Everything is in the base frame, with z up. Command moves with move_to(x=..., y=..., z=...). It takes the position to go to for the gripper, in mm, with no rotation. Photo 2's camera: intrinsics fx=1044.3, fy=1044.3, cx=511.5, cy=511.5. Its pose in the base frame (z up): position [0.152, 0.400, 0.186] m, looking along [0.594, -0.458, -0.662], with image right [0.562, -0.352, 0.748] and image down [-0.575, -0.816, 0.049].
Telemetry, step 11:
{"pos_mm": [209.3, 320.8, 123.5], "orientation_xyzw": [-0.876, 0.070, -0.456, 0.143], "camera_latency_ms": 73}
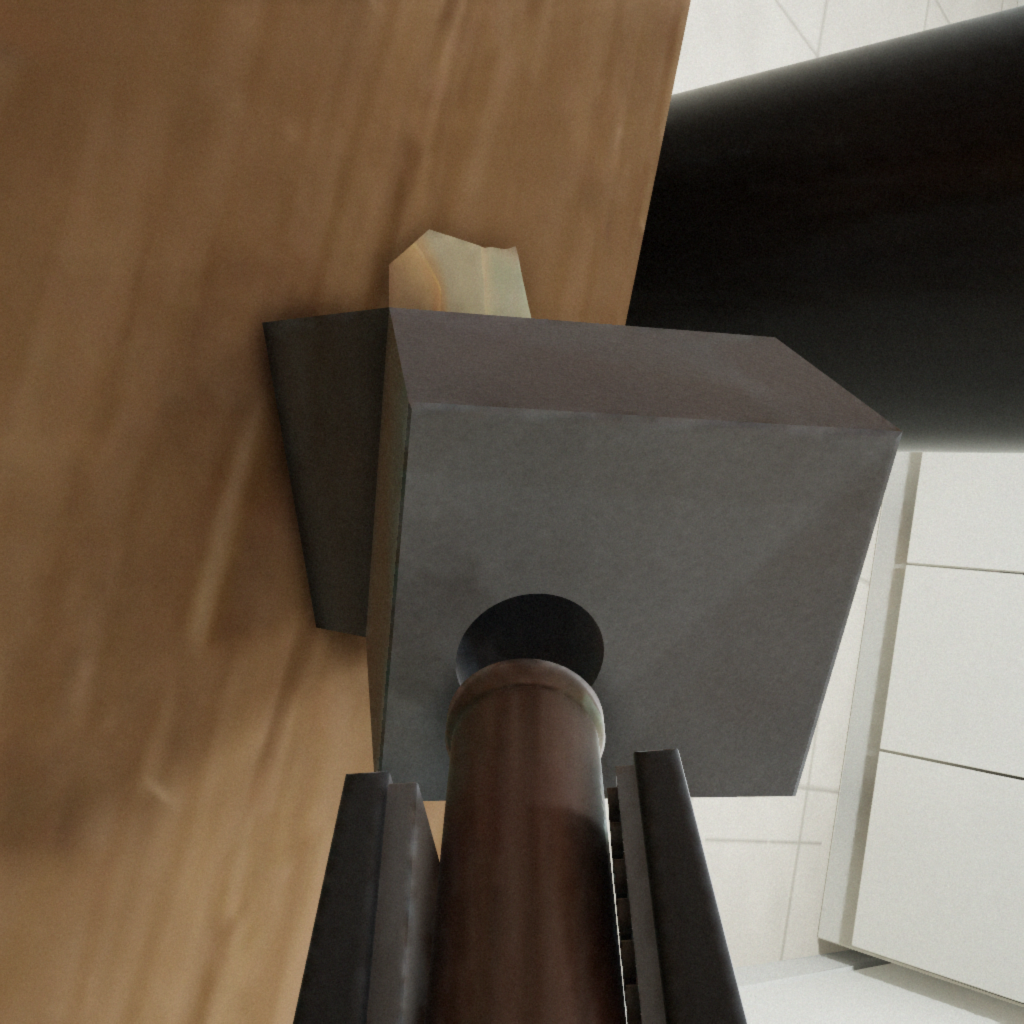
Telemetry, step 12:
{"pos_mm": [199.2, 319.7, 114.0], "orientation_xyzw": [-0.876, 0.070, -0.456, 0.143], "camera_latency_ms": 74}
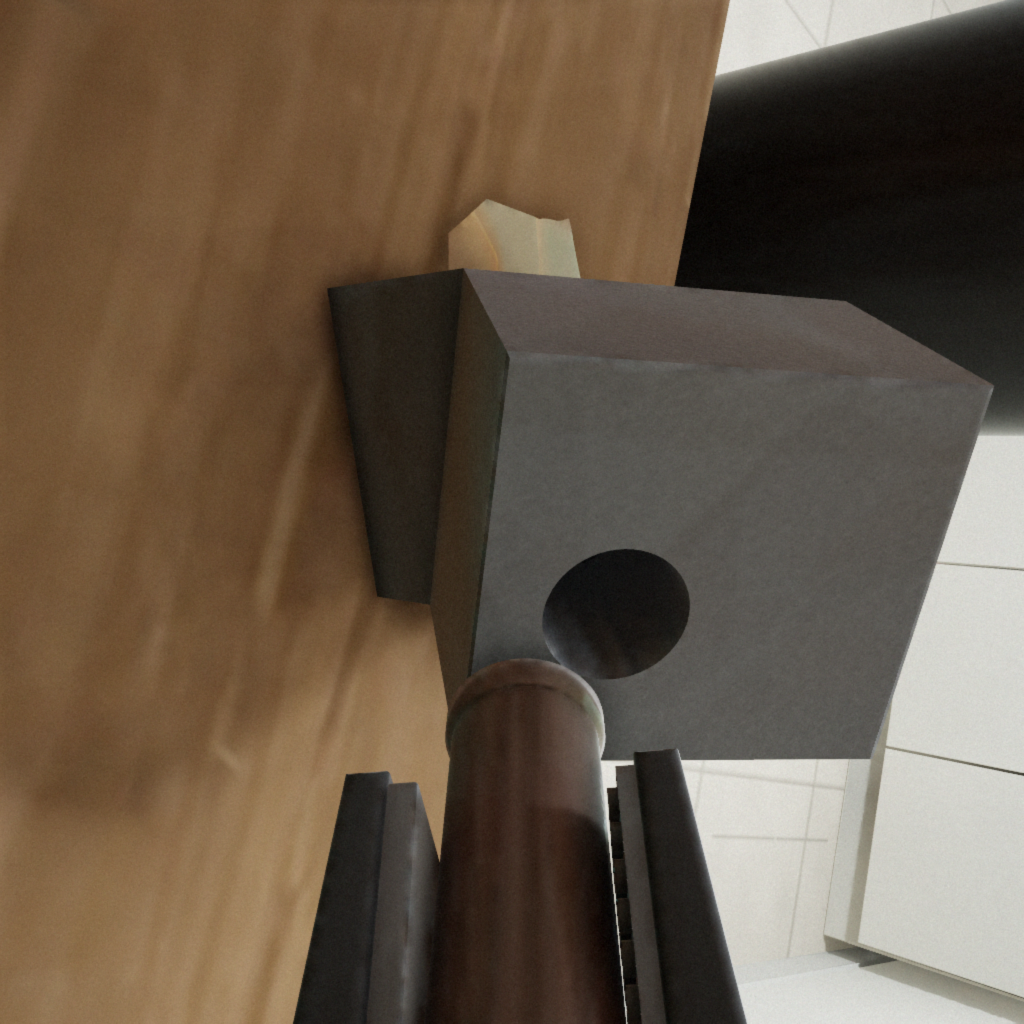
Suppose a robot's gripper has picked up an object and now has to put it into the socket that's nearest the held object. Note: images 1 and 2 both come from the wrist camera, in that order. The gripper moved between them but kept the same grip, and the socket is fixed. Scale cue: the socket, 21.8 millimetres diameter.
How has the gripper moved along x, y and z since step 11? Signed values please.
[-10.1, -1.1, -9.5]
